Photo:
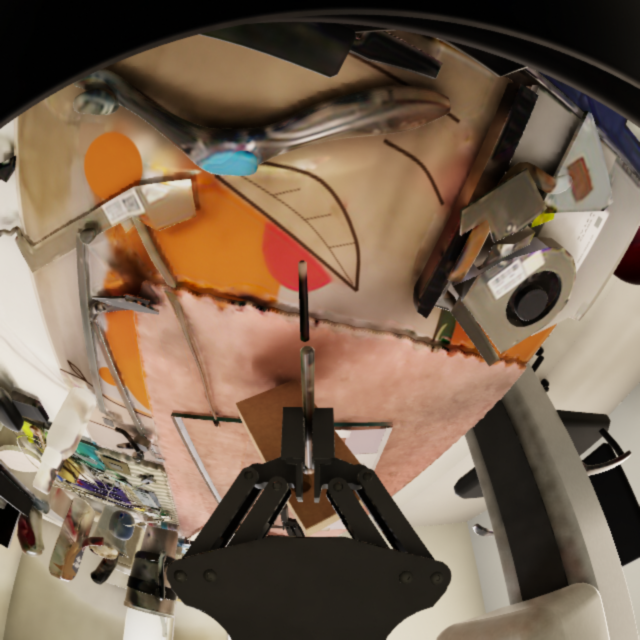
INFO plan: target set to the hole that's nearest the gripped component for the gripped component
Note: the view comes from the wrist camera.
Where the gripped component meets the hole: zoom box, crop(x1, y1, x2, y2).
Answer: crop(250, 420, 350, 520)
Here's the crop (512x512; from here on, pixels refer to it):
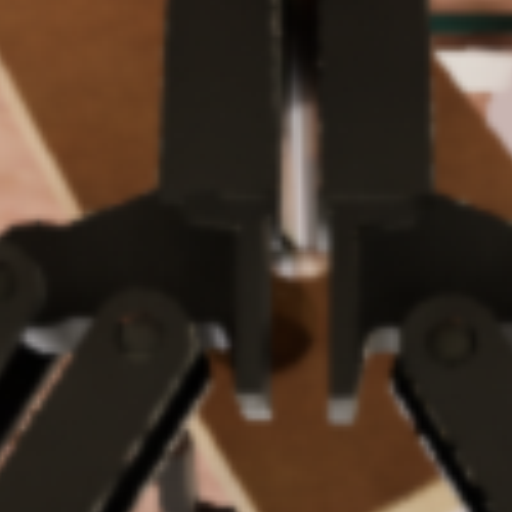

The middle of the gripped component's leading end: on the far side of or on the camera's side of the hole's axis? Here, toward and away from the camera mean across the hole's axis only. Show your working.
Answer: Leading end at (301, 241), hole at (258, 322)
Gap along the axis ≈ 27.5 mm
Pushed straight in, it lands at (306, 350)
Its miss has a component of 31.0 px towards the camera
Scale that way ≈ 8.2 px/mm
Offset = 31.0 / 8.2 = 3.8 mm
Answer: Camera's side

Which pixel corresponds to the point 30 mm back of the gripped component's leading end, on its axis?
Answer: (294, 68)

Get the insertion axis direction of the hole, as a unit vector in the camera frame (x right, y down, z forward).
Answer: [-0.01, 0.79, 0.61]

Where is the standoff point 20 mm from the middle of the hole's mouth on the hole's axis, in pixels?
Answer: (250, 244)

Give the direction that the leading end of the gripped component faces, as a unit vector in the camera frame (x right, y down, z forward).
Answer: [-0.01, 0.81, 0.59]

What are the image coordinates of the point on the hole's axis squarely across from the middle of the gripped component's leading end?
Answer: (246, 210)
